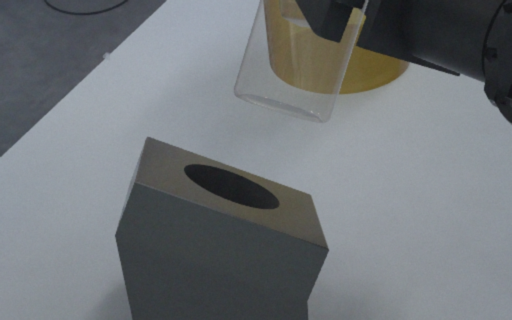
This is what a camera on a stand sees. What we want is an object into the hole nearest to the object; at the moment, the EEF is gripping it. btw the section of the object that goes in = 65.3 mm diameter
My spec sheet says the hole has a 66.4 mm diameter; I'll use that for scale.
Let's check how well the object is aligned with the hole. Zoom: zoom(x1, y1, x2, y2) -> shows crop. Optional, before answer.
zoom(90, 0, 350, 260)
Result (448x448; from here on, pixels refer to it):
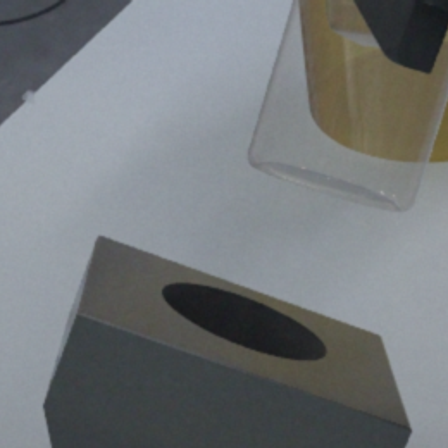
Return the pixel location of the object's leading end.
(328, 187)
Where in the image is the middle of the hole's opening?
(244, 320)
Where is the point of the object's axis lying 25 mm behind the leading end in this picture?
(348, 123)
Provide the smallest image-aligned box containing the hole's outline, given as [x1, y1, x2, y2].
[162, 283, 326, 360]
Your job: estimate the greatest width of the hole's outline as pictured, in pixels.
176 px
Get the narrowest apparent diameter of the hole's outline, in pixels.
47 px
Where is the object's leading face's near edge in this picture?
(325, 195)
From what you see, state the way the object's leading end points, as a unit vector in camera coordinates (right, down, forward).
[-0.29, 0.95, 0.15]
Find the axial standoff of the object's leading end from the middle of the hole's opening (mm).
57.5 mm
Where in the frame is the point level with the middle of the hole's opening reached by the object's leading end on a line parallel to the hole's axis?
(273, 325)
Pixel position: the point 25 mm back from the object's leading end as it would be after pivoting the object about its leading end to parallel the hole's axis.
(353, 125)
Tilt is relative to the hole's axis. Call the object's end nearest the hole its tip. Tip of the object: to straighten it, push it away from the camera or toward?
Away
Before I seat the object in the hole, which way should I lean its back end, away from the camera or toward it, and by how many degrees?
Toward the camera, by 5 degrees.
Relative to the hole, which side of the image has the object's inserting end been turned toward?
Right
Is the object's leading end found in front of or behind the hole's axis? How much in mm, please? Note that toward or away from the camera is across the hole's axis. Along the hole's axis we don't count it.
Unclear from this view: probably between 2.0 mm behind and 12.0 mm behind. A closer look or another angle would help.
